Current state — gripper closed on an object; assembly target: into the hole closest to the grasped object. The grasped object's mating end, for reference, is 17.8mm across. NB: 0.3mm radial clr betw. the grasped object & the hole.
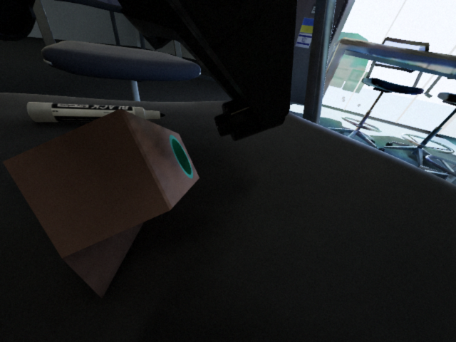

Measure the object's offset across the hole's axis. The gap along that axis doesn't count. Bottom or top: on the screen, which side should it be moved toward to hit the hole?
bottom
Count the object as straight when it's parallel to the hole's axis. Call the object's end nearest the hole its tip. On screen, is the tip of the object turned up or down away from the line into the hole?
up
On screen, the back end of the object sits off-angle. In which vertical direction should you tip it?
Up
